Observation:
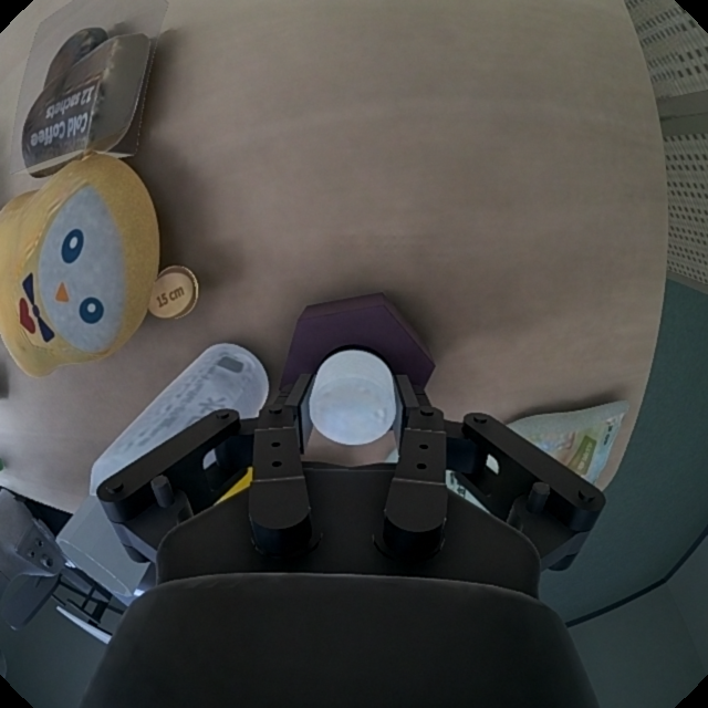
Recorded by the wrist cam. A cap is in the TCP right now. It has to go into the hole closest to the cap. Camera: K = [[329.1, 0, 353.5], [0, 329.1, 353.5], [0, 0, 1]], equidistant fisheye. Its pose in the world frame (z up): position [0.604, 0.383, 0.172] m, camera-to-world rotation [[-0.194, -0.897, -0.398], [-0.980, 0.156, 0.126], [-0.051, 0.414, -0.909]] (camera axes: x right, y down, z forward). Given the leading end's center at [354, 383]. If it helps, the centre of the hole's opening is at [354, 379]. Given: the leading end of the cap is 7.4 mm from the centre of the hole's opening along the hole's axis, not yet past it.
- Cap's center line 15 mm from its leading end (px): [352, 400]
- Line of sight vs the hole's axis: 29 deg
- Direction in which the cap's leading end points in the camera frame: [0.05, -0.43, 0.90]
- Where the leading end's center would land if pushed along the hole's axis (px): [355, 376]
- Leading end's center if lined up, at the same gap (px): [353, 386]

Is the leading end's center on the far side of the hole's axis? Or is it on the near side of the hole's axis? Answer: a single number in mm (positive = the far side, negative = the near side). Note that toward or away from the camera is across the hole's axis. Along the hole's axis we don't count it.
-2

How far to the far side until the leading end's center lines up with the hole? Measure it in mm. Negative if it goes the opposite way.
2

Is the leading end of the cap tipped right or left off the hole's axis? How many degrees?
0 deg

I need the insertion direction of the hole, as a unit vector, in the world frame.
[0.00, 0.00, -1.00]

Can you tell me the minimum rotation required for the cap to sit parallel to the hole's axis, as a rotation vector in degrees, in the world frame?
[0, 1, 0]

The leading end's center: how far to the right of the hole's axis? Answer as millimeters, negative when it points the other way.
0
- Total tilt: 1 deg
